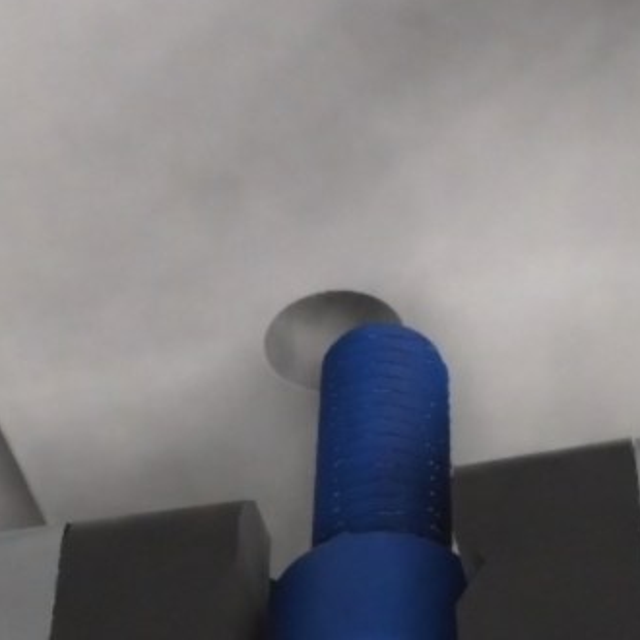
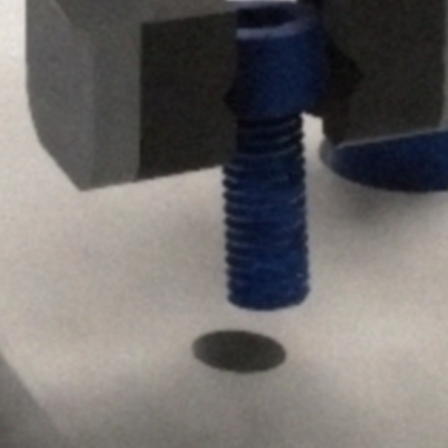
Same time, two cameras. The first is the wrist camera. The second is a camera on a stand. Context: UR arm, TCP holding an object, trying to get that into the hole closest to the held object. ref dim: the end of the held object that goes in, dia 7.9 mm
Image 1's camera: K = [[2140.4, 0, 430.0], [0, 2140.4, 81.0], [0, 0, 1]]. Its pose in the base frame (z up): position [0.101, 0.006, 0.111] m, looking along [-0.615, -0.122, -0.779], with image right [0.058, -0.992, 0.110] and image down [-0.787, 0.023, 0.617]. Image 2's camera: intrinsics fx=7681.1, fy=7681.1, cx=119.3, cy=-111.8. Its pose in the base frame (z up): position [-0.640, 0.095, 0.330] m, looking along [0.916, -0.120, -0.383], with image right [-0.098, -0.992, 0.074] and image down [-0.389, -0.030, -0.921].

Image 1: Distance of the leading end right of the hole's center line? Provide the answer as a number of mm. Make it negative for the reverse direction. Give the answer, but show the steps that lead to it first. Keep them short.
Leading end at (384, 373), hole at (334, 343)
Gap along the axis ≈ 4.6 mm
Pushed straight in, it lands at (378, 320)
Its miss has a component of 45.7 px right
Scale that way ≈ 15.74 px/mm
Offset = 45.7 / 15.74 = 2.9 mm
Answer: 2.9
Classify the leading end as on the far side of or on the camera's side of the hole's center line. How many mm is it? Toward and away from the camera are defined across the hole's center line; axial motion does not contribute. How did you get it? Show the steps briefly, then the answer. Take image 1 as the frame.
Image 1: leading end at (384, 373), hole at (334, 343)
Image 2: leading end at (268, 298), hole at (238, 350)
Let g be the gap along the axis, d the offset away from image 1's camera, and s the offset to the right in image 1
s ≈ 2.9 mm
In image 1 it looks 2.2 mm out along the axis: 0.71 g + 0.7 d - 0.01 s = 2.2
In image 2 it looks 5.2 mm out along the axis: 0.9 g - 0.42 d + 0.12 s = 5.2
Solving: g = 4.7 mm, d = -1.6 mm
Answer: camera's side, 1.6 mm
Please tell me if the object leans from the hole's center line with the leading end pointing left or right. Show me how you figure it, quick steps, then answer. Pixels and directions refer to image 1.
Leading end at (384, 373)
20 mm back along its center line: (380, 613)
If it were straight, that would be at (419, 638)
The difference has a component of 35.3 px left
At about 18.5 px/mm, that's 35.3 / 18.5 = 1.9 mm
Its rear end leans asin(1.9 / 20) = 5° that way, so its leading end points right
Answer: right
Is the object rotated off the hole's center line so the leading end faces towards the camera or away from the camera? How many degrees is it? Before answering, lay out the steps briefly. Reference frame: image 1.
If it were straight, the object would be seen about 46° from end-on
It's seen about 40° from end-on
Its rear end leans 46 - 40 = 6° towards the camera, so its leading end points away from the camera
Answer: away, 6°
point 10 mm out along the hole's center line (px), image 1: (347, 461)
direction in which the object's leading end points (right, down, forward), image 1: [-0.01, -0.53, 0.85]
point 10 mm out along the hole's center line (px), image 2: (247, 254)
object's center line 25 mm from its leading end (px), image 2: (258, 46)
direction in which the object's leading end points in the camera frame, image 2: [0.04, 0.95, 0.30]
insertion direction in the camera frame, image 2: [-0.07, 0.92, 0.38]
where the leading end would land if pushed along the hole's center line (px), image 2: (264, 342)
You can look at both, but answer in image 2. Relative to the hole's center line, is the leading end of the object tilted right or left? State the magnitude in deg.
right, 7°
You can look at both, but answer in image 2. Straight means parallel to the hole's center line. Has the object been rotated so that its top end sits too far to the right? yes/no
no
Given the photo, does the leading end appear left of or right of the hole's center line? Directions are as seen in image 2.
right
